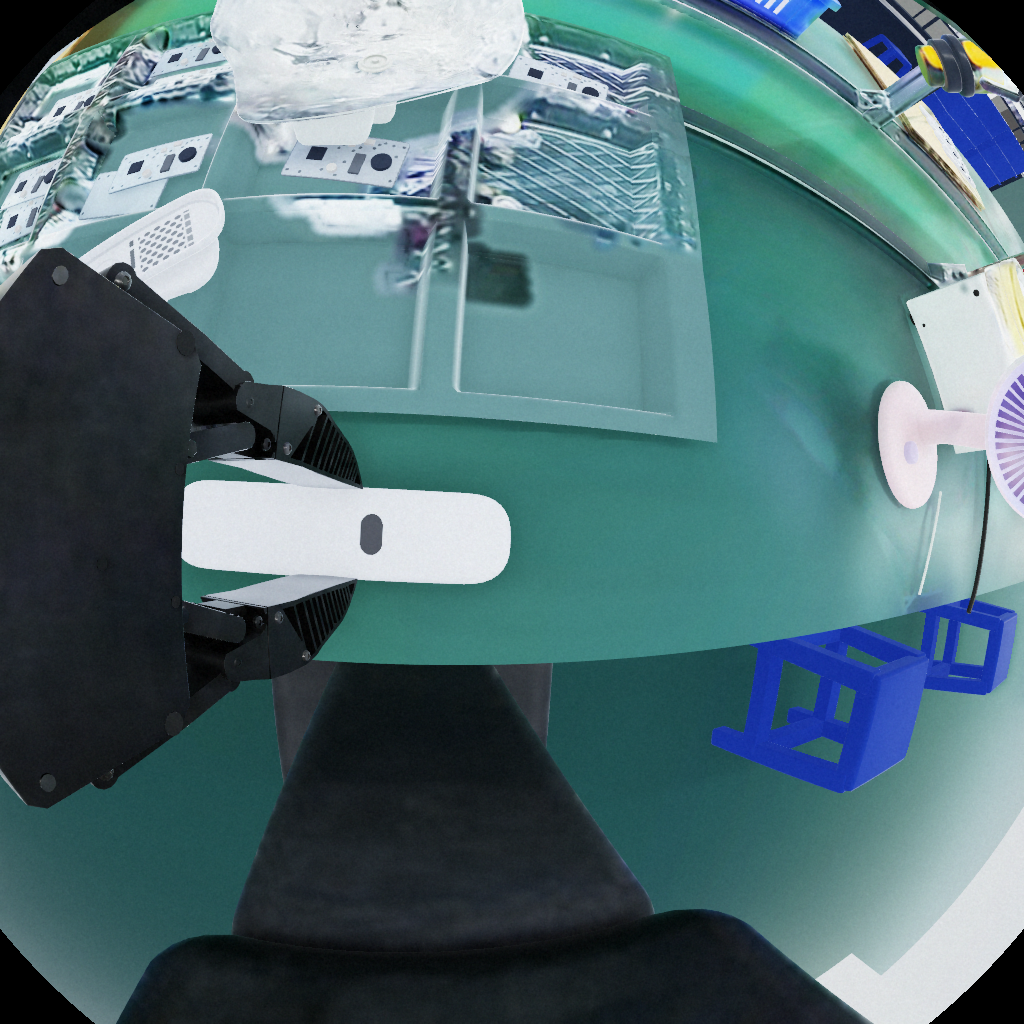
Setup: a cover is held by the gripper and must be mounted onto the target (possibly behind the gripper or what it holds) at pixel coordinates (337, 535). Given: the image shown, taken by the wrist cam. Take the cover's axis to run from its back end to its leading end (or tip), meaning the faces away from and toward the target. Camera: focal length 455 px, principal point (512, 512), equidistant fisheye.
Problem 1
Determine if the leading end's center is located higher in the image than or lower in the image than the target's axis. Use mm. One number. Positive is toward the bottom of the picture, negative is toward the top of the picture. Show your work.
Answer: Leading end at (331, 532), target at (337, 535)
Gap along the axis ≈ 2.2 mm
Pushed straight on, it lands at (332, 531)
Its miss has a component of 3.4 px toward the top of the picture
Scale that way ≈ 2.34 px/mm
Offset = 3.4 / 2.34 = 1.5 mm
So: -1.5
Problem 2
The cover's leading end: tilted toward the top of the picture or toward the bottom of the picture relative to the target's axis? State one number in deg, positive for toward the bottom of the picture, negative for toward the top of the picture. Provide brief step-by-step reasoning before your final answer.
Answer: Leading end at (331, 532)
10 mm back along its center line: (326, 532)
If it were straight, that would be at (327, 532)
The difference has a component of 0.6 px toward the top of the picture
At about 2.49 px/mm, that's 0.6 / 2.49 = 0.2 mm
Its back end leans asin(0.2 / 10) = 1° that way, so its leading end points toward the bottom of the picture
So: +1
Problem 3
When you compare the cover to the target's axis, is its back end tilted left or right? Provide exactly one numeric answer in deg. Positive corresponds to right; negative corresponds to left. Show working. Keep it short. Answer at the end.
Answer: Leading end at (331, 532)
10 mm back along its center line: (326, 532)
If it were straight, that would be at (327, 532)
The difference has a component of 0.4 px left
At about 2.39 px/mm, that's 0.4 / 2.39 = 0.2 mm
Its back end leans asin(0.2 / 10) = 1° that way, so its leading end points right
So: -1
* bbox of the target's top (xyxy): [181, 486, 510, 582]
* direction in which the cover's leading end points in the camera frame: [-0.21, 0.03, 0.98]
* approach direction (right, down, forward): [-0.23, 0.01, 0.97]
